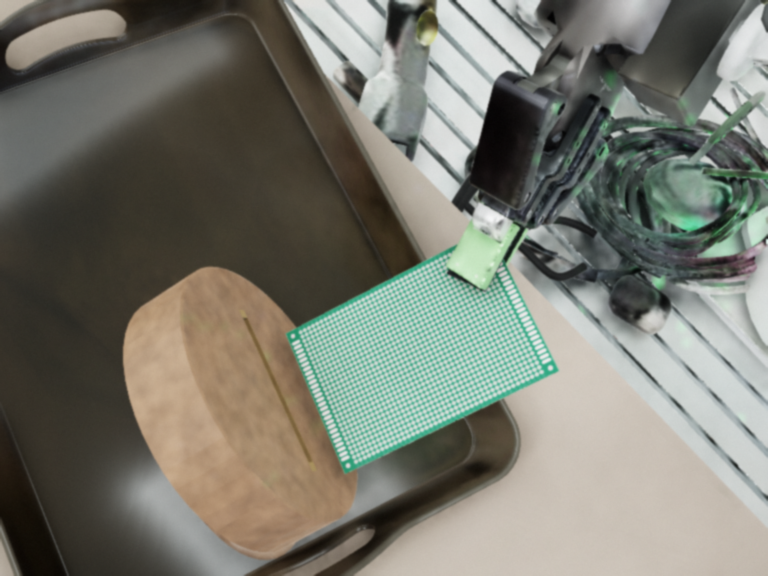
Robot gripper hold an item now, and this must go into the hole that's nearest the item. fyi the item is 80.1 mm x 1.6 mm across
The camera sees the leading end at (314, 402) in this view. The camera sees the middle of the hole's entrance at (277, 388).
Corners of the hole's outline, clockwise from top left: (242, 317), (247, 318), (312, 461), (308, 462)
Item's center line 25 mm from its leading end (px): (356, 381)
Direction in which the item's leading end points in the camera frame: [-0.87, 0.45, 0.18]
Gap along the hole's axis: 9.9 mm
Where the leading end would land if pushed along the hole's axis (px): (299, 411)

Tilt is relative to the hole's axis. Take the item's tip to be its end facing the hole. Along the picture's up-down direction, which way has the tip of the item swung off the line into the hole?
Upward

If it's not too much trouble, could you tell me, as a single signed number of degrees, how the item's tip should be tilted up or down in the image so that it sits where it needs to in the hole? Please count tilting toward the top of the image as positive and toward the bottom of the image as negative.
-3°

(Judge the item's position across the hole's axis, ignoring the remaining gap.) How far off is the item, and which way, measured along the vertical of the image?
16.1 mm toward the bottom

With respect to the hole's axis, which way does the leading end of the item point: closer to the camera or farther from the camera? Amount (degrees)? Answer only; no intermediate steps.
5 degrees closer

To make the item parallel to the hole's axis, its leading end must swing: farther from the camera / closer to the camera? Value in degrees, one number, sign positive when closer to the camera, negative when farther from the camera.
-5

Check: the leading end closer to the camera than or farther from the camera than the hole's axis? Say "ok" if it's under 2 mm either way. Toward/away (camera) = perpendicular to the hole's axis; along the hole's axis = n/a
Farther

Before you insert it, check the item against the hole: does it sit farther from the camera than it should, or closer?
Farther
